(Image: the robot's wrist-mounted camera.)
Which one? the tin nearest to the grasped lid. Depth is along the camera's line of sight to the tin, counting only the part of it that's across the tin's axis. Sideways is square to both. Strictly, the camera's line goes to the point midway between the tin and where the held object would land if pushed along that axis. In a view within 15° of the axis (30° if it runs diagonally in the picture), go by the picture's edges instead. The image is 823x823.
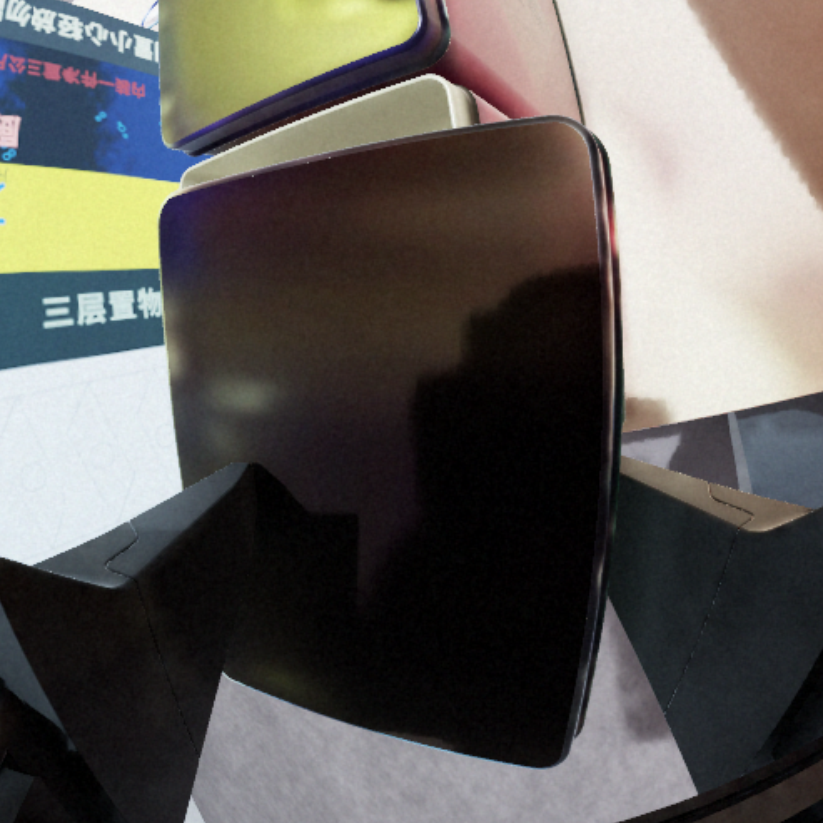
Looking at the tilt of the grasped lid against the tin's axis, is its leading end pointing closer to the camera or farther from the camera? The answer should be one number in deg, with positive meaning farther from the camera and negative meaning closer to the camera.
+7
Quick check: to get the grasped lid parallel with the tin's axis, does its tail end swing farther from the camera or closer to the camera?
farther
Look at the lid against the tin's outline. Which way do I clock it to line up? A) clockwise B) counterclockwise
B
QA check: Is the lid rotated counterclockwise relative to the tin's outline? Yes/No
No
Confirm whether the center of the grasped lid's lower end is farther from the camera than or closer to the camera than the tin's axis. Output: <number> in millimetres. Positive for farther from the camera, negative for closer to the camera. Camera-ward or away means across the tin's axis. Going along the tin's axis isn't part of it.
-17.0
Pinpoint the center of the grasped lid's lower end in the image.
(375, 474)
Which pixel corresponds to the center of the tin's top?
(312, 370)
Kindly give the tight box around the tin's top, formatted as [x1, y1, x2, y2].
[176, 65, 501, 631]
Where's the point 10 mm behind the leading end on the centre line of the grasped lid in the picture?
(351, 491)
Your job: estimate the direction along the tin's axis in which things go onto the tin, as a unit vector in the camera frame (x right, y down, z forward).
[0.59, -0.12, 0.80]
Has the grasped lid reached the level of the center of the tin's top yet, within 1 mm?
no
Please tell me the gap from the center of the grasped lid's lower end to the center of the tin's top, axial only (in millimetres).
13.1 mm
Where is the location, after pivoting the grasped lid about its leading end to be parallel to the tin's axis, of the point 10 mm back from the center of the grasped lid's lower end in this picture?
(345, 491)
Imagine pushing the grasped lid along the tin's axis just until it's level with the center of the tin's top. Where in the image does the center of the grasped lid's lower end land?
(408, 456)
